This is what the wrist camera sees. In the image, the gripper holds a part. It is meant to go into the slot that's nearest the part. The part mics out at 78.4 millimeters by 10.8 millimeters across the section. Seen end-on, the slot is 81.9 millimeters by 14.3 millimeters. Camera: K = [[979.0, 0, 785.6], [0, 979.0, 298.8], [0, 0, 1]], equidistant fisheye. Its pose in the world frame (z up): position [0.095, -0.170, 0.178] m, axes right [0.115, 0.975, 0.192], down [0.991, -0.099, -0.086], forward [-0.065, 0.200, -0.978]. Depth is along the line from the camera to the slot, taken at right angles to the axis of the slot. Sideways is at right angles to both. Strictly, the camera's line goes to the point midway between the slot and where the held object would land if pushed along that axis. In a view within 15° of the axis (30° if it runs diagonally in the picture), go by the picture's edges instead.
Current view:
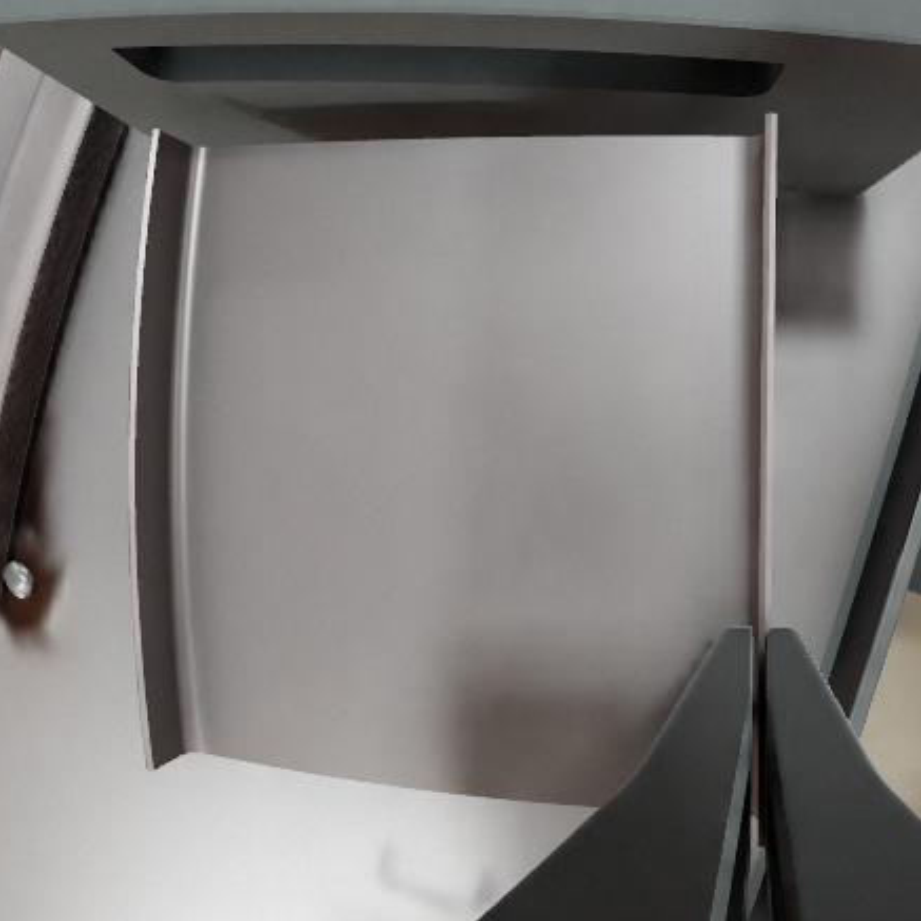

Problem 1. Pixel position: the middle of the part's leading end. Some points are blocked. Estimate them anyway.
(443, 128)
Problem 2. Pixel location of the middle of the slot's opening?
(437, 65)
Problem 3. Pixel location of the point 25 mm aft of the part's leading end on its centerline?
(430, 341)
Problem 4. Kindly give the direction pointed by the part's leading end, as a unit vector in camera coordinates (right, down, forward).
[0.01, -0.99, 0.11]
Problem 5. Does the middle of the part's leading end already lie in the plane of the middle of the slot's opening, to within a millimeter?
no
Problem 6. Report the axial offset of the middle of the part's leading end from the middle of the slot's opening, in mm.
8
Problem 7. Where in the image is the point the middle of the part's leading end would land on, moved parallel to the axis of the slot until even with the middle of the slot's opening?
(449, 67)
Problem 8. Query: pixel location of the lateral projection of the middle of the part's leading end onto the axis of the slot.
(430, 127)
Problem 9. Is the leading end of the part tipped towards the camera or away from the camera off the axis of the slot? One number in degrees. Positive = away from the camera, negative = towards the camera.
1
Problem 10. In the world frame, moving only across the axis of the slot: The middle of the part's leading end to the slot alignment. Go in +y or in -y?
-y
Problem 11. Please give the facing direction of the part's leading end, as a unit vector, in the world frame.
[-0.99, 0.13, -0.02]
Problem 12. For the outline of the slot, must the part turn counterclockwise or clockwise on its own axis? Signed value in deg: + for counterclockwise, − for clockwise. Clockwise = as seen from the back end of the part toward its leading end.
-10
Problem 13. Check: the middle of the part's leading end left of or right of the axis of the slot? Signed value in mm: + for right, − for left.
2
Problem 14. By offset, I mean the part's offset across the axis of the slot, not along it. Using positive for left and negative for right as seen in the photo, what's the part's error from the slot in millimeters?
-2 mm
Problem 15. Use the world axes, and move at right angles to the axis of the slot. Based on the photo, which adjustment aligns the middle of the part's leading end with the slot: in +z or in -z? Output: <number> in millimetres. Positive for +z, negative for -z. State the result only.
1
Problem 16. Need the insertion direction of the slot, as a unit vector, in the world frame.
[-0.99, 0.13, 0.00]
